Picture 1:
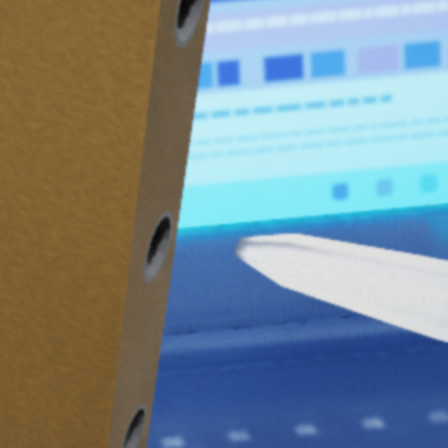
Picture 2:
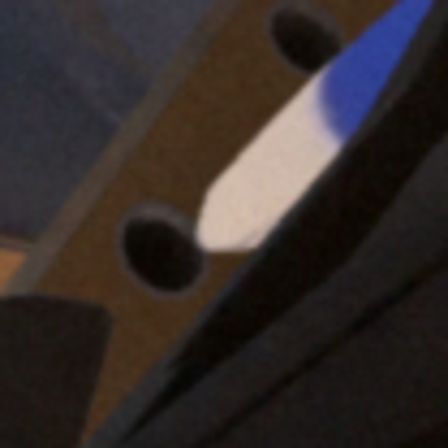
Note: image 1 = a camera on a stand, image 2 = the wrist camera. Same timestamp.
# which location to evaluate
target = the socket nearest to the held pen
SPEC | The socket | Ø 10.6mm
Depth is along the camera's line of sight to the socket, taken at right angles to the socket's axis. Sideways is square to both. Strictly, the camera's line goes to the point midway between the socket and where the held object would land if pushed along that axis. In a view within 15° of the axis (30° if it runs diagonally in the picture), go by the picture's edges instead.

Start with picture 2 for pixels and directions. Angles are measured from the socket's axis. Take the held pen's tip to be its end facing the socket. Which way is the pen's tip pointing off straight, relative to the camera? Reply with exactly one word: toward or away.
away
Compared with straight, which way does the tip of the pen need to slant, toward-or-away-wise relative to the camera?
Toward the camera
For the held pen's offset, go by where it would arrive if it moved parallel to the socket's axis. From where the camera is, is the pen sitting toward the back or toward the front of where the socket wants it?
front
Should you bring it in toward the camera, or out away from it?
Out away from it
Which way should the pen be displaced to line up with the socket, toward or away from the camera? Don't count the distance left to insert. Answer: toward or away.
away
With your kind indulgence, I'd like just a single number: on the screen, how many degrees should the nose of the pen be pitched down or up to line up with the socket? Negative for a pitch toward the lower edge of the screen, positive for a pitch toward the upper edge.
-1.8°
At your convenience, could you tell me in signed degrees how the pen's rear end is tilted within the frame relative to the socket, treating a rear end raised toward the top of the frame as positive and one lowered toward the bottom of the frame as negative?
-1.8°
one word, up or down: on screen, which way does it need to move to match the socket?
up
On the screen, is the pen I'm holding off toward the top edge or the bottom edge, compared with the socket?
bottom
